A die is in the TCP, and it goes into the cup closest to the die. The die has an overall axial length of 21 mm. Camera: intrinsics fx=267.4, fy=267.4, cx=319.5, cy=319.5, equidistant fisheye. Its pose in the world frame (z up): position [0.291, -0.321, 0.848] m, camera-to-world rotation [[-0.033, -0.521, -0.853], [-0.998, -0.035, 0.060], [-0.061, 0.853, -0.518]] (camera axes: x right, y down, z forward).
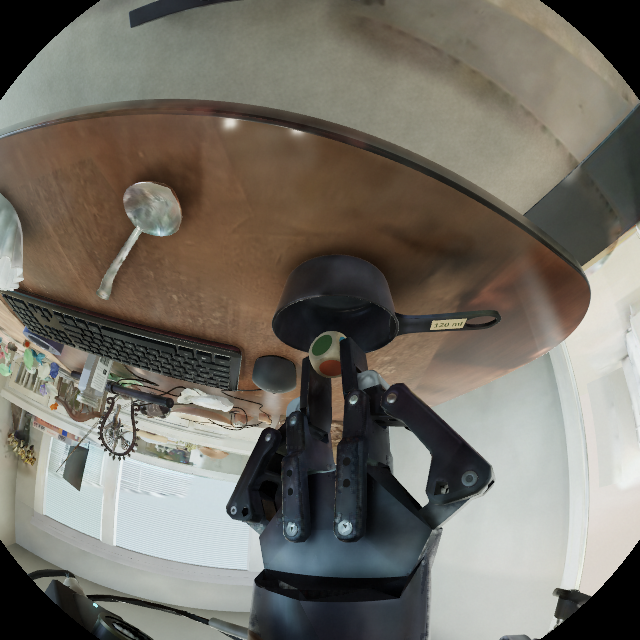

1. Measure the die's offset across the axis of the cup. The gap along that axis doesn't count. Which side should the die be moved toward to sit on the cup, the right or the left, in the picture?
right

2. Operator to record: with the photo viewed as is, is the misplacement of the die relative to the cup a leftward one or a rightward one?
Leftward

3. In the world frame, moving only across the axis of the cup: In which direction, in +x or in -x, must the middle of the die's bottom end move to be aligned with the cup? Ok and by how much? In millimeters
-x, 4.1 mm

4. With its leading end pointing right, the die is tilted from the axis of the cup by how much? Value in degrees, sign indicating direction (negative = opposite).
-1

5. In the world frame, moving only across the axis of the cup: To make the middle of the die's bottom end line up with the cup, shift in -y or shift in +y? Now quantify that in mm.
-y, 1.4 mm

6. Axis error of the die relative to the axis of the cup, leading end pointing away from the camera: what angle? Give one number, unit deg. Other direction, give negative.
18

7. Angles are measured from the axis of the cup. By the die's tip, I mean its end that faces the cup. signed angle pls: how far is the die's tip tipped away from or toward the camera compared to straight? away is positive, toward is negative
+18°

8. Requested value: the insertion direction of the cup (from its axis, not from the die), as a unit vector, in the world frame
[0.00, 0.00, -1.00]

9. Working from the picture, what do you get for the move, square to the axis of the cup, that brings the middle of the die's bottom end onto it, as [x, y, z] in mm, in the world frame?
[-4.1, -1.4, 0.0]

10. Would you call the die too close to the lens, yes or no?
Yes

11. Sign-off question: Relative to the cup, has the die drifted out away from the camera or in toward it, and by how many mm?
In toward the camera, 4.1 mm
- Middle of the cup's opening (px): [334, 331]
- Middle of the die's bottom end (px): [332, 342]
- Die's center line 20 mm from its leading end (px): [331, 366]
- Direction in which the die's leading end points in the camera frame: [0.04, -0.65, 0.75]
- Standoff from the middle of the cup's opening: 10.3 mm
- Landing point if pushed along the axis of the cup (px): [332, 328]
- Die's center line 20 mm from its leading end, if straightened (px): [330, 371]
